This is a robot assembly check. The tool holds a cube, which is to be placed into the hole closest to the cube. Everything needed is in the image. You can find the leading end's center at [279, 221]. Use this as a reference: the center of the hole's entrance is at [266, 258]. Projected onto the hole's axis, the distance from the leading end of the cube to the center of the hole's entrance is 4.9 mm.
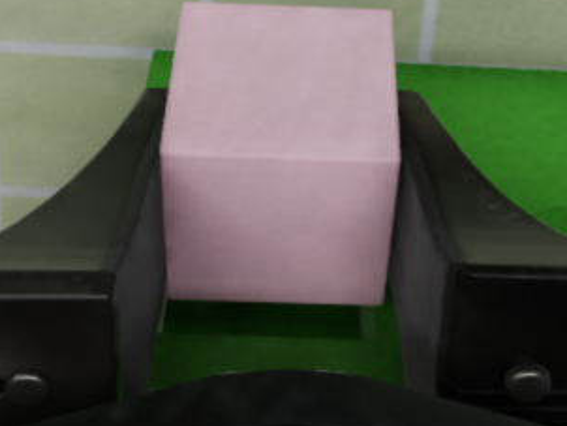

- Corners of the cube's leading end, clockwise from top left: [186, 145], [377, 151], [383, 308], [166, 302]
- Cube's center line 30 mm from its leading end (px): [283, 95]
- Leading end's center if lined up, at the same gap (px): [268, 236]
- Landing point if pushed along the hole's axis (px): [277, 243]
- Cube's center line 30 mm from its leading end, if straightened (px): [288, 77]
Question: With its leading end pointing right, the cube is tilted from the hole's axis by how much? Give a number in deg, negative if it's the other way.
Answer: 1
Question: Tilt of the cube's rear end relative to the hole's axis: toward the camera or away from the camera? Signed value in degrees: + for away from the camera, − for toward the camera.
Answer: -9
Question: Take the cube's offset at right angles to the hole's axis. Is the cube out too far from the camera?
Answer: Yes
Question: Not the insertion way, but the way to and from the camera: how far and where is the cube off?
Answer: 4.0 mm too far from the camera
